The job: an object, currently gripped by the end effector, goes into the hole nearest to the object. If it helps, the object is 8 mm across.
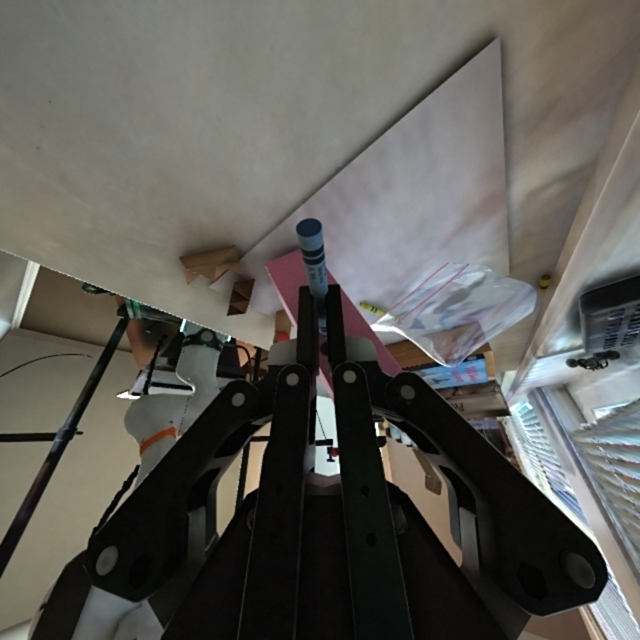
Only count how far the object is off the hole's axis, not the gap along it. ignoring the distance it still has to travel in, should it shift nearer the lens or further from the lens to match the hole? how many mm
nearer the lens, 7.2 mm
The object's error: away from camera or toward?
Away from the camera.
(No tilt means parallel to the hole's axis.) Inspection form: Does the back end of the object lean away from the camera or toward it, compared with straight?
The back end leans 3° toward the camera.
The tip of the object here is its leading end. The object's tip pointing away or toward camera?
away
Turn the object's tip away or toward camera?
toward
